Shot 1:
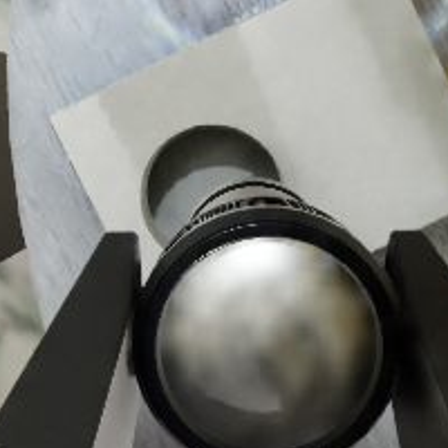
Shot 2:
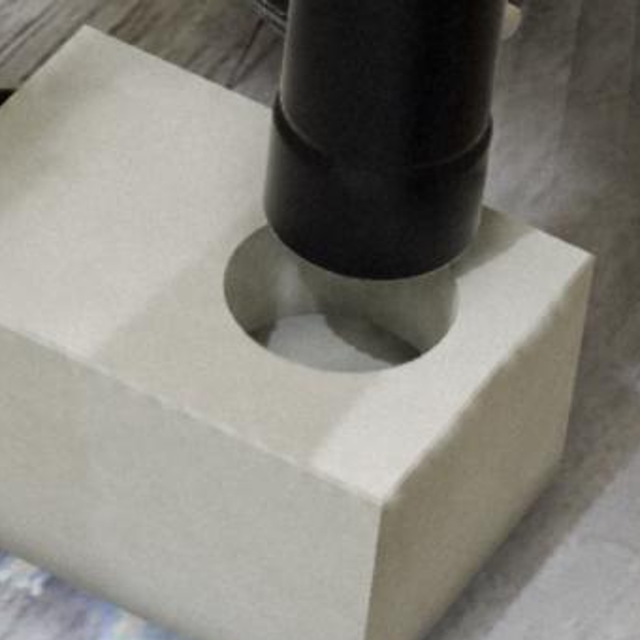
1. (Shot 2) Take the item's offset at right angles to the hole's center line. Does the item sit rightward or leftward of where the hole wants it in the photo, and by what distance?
Rightward, 2 mm
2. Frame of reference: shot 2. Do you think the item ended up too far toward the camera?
No
